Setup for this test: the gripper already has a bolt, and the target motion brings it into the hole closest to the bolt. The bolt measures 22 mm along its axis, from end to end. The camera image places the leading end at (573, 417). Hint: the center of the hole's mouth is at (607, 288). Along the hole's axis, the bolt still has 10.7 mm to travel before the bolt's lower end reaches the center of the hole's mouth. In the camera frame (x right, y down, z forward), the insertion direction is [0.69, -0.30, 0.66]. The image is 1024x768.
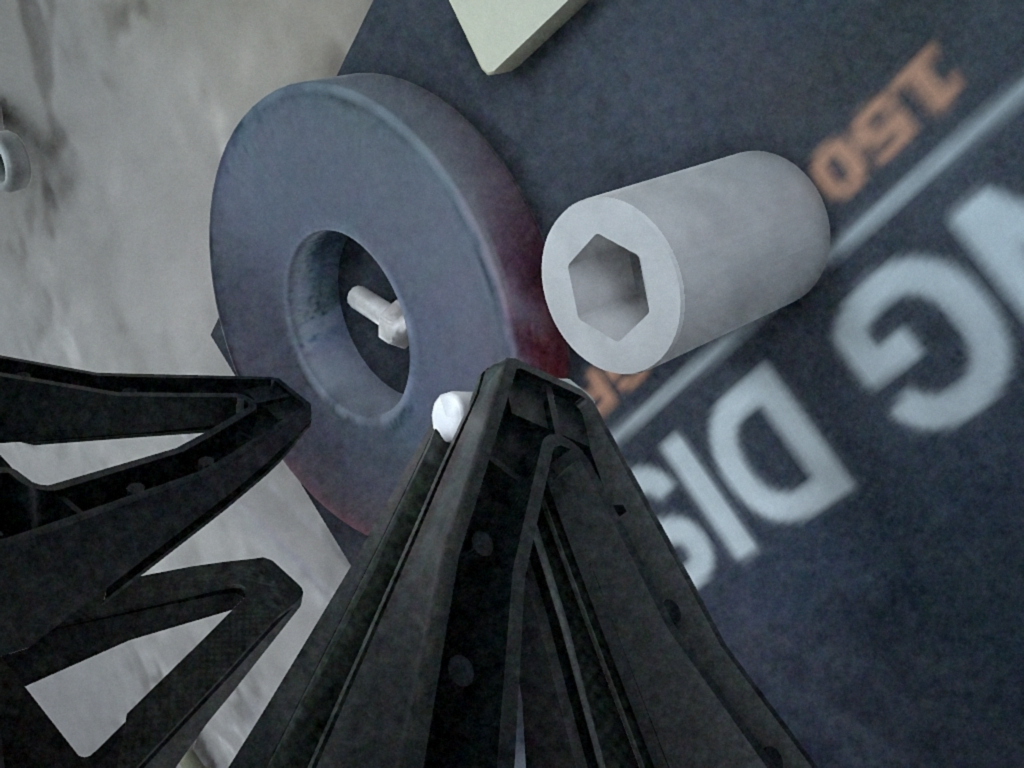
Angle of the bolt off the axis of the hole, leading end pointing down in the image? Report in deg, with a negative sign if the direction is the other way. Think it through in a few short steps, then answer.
Leading end at (573, 417)
20 mm back along its center line: (455, 417)
If it were straight, that would be at (462, 470)
The difference has a component of 51.3 px up in the image
At about 8.48 px/mm, that's 51.3 / 8.48 = 6.0 mm
Its rear end leans asin(6.0 / 20) = 17° that way, so its leading end points down in the image
Answer: 17

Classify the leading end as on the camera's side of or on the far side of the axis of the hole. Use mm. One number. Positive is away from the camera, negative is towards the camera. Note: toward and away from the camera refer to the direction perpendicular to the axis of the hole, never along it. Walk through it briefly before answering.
Leading end at (573, 417), hole at (607, 288)
Gap along the axis ≈ 10.7 mm
Pushed straight in, it lands at (626, 392)
Its miss has a component of 24.2 px away from the camera
Scale that way ≈ 5.45 px/mm
Offset = 24.2 / 5.45 = 4.4 mm
Answer: 4.4

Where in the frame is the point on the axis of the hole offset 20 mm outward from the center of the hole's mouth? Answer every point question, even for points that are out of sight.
(502, 328)

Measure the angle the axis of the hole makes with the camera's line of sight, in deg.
43

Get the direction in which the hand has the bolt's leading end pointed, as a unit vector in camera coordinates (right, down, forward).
[0.73, 0.01, 0.68]

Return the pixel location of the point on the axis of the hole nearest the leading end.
(553, 309)
